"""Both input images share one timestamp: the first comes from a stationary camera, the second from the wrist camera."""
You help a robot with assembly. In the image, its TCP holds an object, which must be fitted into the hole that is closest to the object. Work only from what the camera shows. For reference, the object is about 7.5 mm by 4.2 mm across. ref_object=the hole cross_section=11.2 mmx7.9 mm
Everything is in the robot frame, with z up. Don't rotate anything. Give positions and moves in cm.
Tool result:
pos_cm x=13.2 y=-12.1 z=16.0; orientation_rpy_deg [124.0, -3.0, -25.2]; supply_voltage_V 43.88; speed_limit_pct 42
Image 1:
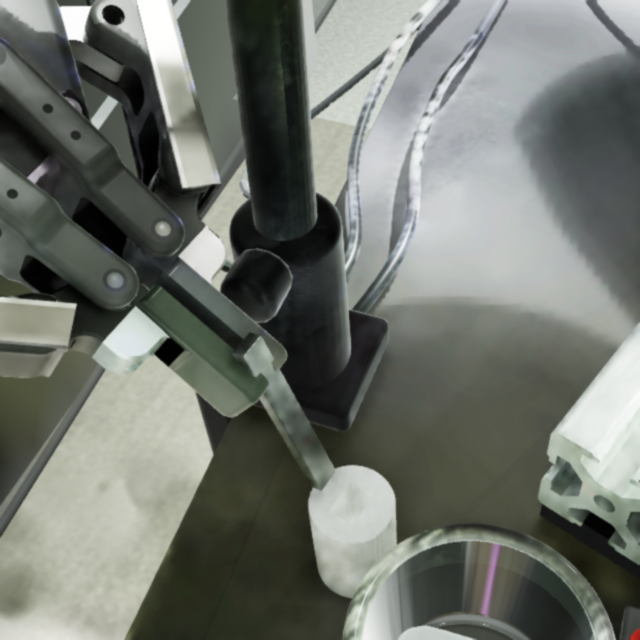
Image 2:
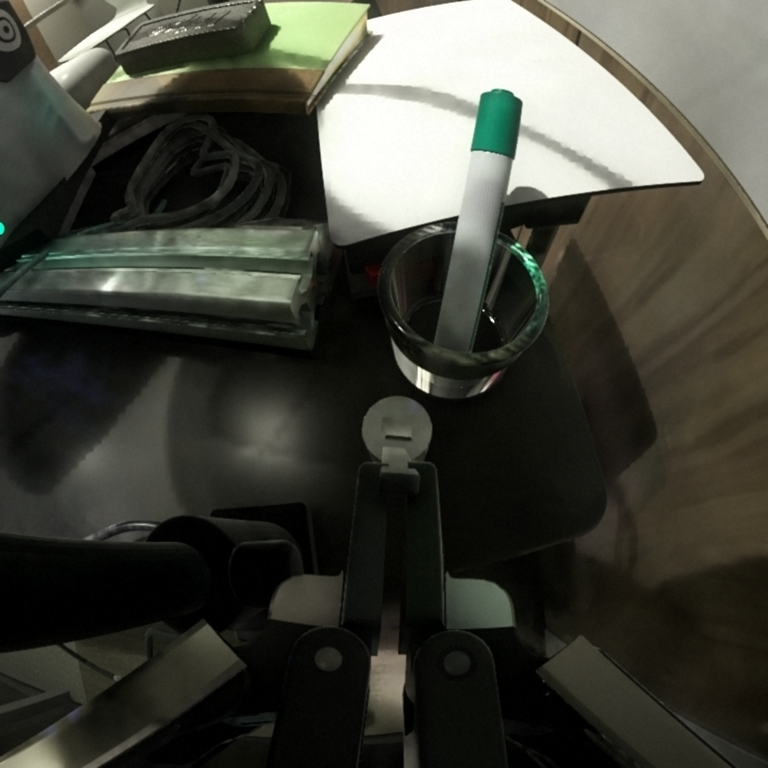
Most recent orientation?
[124.0, -3.0, -25.2]
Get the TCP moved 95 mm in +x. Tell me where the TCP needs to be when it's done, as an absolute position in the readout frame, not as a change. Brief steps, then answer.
Now at x=13.2 y=-12.1 z=16.0
Move by x=9.5 y=0.0 z=0.0
x: 13.2 + 9.5 = 22.7
y: -12.1 + 0.0 = -12.1
z: 16.0 + 0.0 = 16.0
So: x=22.7 y=-12.1 z=16.0
